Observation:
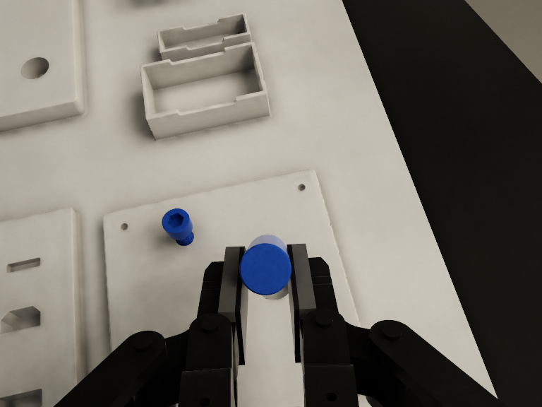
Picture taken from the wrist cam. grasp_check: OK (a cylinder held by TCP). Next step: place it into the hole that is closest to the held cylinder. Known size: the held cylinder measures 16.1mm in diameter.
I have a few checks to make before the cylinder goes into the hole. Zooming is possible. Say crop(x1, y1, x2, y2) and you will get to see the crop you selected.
crop(190, 70, 440, 320)
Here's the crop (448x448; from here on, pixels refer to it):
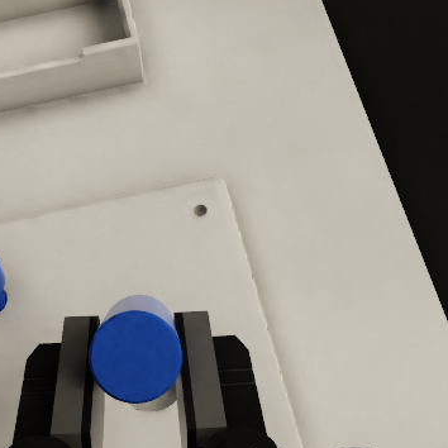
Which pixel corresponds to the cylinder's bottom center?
[139, 330]
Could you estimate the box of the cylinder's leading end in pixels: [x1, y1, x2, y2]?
[103, 294, 175, 366]
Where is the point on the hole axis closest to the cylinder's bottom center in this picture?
[139, 324]
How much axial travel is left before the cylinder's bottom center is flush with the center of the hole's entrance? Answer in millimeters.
36 mm
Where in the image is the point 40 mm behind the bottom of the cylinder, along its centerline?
[136, 351]
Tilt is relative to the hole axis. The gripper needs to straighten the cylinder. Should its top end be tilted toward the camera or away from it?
away
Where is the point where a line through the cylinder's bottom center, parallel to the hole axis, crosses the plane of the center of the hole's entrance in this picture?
[150, 384]
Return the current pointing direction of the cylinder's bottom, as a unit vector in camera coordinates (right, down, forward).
[0.01, 0.00, 1.00]
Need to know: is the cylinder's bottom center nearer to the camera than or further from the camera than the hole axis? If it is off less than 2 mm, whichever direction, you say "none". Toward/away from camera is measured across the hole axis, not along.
none
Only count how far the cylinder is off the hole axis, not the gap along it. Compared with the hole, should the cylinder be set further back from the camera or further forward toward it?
Further back
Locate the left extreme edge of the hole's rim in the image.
[117, 386]
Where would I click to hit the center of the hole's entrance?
[150, 378]
